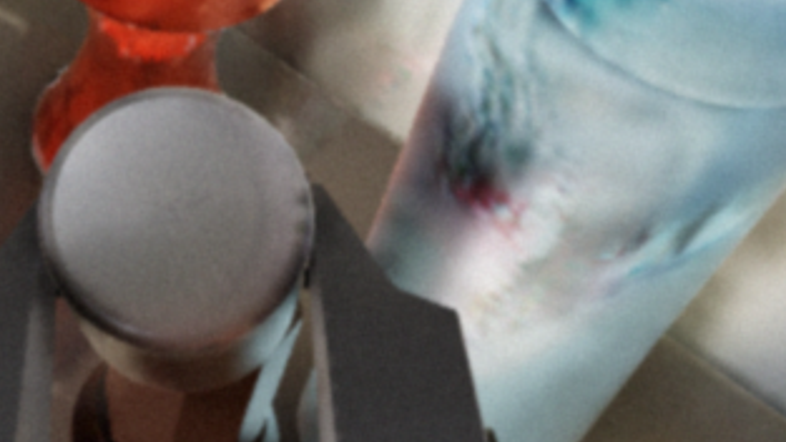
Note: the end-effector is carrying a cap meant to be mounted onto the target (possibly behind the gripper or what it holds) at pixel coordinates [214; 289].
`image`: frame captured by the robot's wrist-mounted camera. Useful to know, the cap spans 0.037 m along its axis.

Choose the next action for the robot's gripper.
Tilt the cap's upper end 4.5° right and 22.2° farther from the camera, pivoting on its lower end. Shift the cap 4.3 mm right and 3.4 mm farther from the camera. Then guide it straight on.
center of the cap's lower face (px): (183, 279)
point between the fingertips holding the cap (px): (176, 193)
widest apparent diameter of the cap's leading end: 227 px
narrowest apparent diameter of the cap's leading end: 220 px
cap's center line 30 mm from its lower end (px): (172, 225)
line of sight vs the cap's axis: 11.5°
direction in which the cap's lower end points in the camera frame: [0.10, 0.31, 0.95]
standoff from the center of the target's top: 5.8 mm
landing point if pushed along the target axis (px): (178, 302)
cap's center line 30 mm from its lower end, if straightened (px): (217, 139)
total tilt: 22.6°
